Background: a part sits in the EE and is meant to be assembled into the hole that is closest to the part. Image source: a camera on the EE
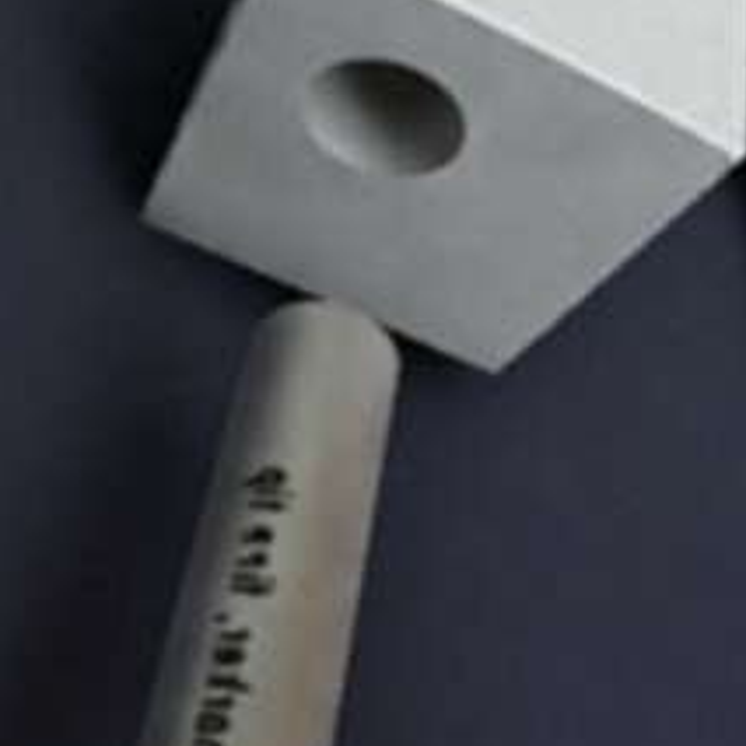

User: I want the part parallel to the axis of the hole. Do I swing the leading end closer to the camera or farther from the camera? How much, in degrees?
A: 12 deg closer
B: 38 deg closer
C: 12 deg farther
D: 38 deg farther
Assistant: A
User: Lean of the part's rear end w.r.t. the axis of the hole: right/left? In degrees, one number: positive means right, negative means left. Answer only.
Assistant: 2
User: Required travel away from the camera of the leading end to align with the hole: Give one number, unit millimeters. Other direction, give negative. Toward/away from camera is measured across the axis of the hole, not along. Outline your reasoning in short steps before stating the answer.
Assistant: Leading end at [326, 347], hole at [383, 120]
Gap along the axis ≈ 16.2 mm
Pushed straight in, it lands at [374, 182]
Its miss has a component of 62.5 px farther from the camera
Scale that way ≈ 8.39 px/mm
Offset = 62.5 / 8.39 = 7.4 mm
So: -7.4
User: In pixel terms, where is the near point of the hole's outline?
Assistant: [400, 63]
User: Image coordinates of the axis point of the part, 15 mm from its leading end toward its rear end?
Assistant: [288, 510]
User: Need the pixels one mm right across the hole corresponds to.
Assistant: 13.3
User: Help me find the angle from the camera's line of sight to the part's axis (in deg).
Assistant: 46
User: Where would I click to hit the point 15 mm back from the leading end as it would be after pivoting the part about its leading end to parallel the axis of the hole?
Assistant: [273, 531]
